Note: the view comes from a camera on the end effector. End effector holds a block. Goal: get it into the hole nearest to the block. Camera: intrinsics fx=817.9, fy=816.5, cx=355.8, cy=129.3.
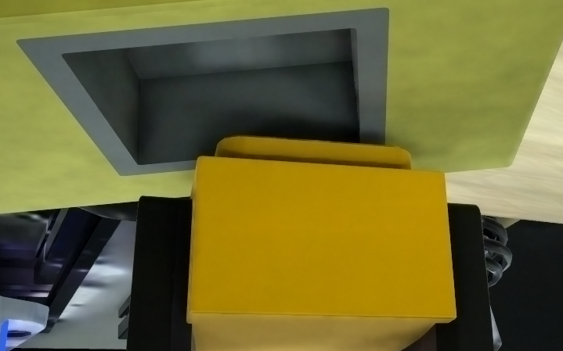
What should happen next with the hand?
Tilt the block's tail end 3.4° to the right, pivoting on its leading end. Turn it 15.2° anticlockwise, as seen from its tail end. Shift the block 9.0 mm to the left and 16.5 mm toward the viewer. Then slide it straight in.
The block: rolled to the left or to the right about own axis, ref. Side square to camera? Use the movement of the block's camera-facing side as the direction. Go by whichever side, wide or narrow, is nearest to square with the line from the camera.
right
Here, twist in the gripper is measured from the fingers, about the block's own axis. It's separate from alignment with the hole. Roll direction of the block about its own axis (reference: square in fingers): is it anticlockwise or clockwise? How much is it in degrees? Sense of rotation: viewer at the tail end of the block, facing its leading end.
4.0° clockwise
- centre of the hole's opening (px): (232, 106)
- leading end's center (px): (302, 175)
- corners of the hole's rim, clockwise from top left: (60, 53), (356, 27), (360, 145), (138, 165)
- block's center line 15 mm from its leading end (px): (302, 276)
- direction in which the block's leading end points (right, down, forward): [-0.03, -0.91, 0.42]
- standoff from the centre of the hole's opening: 3.6 mm
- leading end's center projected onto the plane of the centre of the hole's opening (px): (300, 153)
